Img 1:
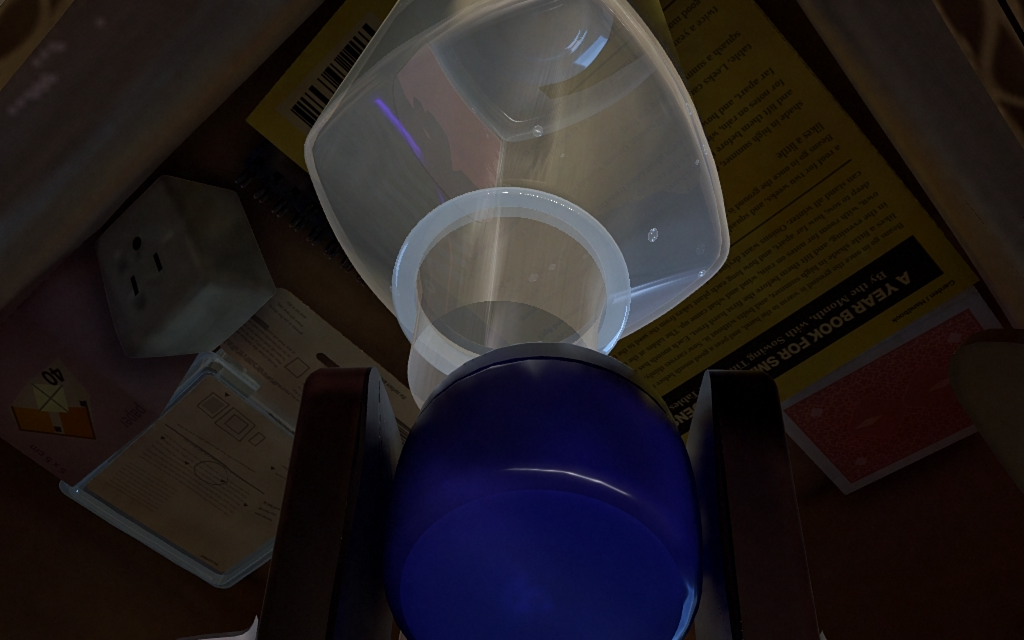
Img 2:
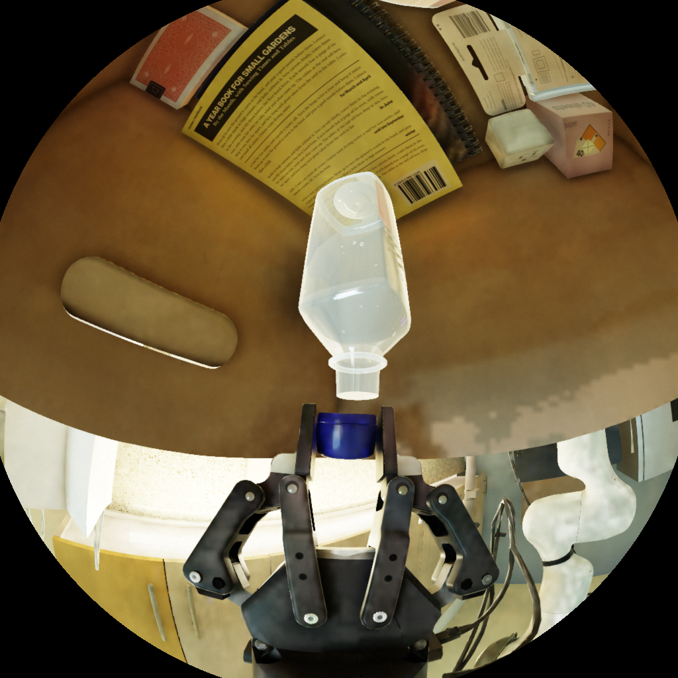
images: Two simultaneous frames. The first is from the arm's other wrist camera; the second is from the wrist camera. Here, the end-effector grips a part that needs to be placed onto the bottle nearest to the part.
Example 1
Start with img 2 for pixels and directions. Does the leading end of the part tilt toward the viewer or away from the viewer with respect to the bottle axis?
Toward

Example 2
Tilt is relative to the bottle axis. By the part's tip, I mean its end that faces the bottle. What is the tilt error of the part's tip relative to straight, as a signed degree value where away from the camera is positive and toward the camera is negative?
-7°

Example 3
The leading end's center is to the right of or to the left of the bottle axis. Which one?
Left

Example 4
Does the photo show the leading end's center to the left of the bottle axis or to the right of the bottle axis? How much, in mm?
Left, 5 mm

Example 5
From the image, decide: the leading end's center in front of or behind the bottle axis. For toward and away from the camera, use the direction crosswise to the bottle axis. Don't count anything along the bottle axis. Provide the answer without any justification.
In front

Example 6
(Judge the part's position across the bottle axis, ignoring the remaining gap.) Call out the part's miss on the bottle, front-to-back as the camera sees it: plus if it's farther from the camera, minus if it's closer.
-3 mm

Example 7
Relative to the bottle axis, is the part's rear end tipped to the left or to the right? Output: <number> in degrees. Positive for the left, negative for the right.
1
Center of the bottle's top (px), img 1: (501, 380)
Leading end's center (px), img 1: (545, 455)
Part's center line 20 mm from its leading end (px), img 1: (541, 585)
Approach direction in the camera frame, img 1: [0.06, -0.56, 0.83]
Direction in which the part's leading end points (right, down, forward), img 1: [0.05, -0.45, 0.89]
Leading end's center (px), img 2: (347, 413)
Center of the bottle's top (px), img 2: (357, 396)
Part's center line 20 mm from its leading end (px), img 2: (345, 451)
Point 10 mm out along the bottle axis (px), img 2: (357, 414)
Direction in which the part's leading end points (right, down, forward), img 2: [0.04, -0.95, 0.30]
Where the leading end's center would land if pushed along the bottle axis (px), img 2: (347, 395)
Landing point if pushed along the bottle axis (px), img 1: (547, 398)

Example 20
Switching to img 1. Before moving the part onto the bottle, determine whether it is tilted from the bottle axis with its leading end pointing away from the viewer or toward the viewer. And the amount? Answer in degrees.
Away, 7 deg

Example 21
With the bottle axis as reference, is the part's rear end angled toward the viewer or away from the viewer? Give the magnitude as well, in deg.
Toward, 7 deg

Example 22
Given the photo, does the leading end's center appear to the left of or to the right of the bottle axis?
Right
